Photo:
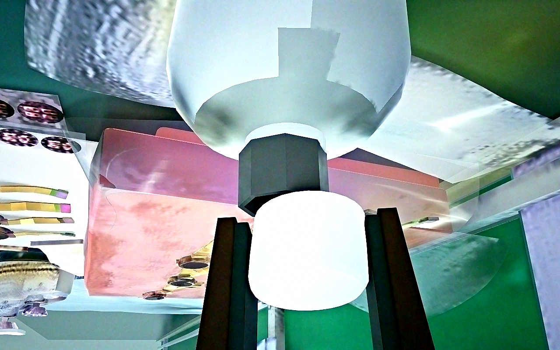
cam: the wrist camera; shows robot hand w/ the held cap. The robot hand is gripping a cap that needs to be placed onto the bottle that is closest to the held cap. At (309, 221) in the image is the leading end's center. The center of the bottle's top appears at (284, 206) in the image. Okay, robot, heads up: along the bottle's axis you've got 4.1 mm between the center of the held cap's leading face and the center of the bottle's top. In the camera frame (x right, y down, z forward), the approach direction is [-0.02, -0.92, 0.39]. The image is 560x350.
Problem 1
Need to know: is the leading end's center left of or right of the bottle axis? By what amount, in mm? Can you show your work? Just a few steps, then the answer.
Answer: Leading end at (309, 221), bottle at (284, 206)
Gap along the axis ≈ 4.1 mm
Pushed straight on, it lands at (308, 206)
Its miss has a component of 24.0 px right
Scale that way ≈ 3.9 px/mm
Offset = 24.0 / 3.9 = 6.2 mm
So: Right, 6.2 mm
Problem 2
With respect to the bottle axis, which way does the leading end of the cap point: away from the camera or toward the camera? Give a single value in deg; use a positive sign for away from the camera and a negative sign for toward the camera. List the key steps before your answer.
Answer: Leading end at (309, 221)
10 mm back along its center line: (310, 257)
If it were straight, that would be at (311, 260)
The difference has a component of 2.1 px toward the camera
At about 0.9 px/mm, that's 2.1 / 0.9 = 2.3 mm
Its back end leans asin(2.3 / 10) = 13° that way, so its leading end points away from the camera
So: 13
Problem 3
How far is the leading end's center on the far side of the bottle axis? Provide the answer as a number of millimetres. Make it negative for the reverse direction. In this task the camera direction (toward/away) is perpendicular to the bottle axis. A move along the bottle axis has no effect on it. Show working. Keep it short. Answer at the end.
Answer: Leading end at (309, 221), bottle at (284, 206)
Gap along the axis ≈ 4.1 mm
Pushed straight on, it lands at (308, 206)
Its miss has a component of 0.6 px away from the camera
Scale that way ≈ 1.26 px/mm
Offset = 0.6 / 1.26 = 0.5 mm
So: 0.5
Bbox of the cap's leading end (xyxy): [254, 190, 365, 247]
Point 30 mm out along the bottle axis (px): (287, 329)
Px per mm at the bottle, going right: 3.9
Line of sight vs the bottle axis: 71°
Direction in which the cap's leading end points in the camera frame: [0.00, -0.81, 0.59]
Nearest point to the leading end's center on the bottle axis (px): (285, 221)
